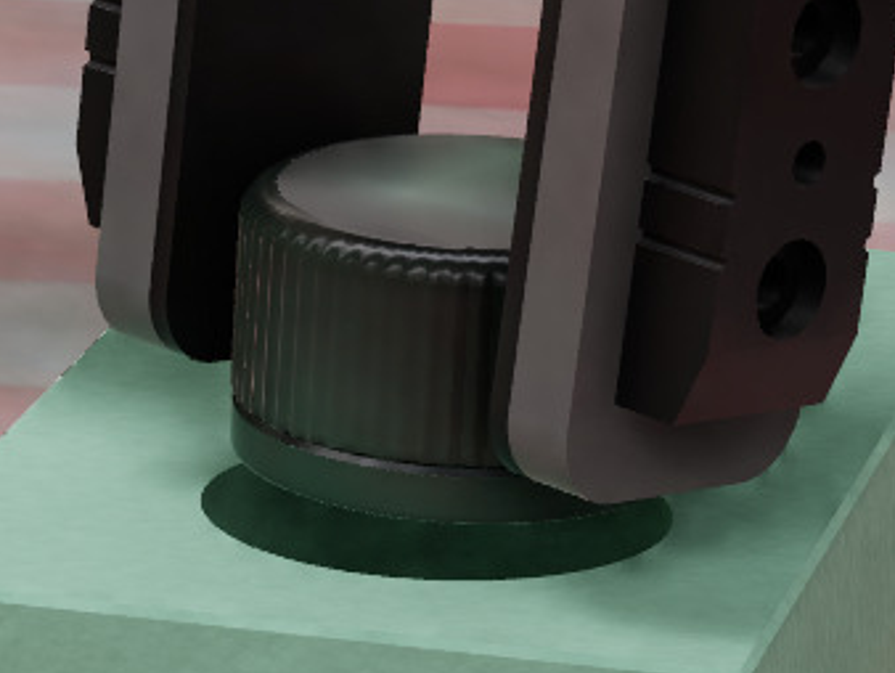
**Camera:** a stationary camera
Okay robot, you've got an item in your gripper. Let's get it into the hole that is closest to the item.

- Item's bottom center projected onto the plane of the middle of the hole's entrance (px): (457, 503)
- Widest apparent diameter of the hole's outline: 473 px
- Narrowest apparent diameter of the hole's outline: 141 px
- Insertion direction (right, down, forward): [-0.05, 0.95, 0.31]
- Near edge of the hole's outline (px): (433, 580)
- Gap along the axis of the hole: 3.6 mm

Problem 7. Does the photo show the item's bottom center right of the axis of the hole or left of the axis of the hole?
Right

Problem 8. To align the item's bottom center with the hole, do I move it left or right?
Left
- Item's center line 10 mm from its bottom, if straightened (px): (466, 301)
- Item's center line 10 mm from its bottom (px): (467, 302)
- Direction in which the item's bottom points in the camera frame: [-0.05, 0.94, 0.33]
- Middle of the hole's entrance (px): (437, 507)
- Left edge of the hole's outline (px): (200, 497)
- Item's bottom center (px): (460, 450)

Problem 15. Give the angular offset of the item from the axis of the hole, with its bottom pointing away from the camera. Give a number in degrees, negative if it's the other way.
1

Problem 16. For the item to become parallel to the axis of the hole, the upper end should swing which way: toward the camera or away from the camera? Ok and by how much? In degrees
Away, 1°

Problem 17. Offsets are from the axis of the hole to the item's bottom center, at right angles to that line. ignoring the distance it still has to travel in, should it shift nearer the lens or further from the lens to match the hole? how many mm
nearer the lens, 1.1 mm

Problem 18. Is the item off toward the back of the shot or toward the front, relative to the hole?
Toward the back
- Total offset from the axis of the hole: 1.7 mm
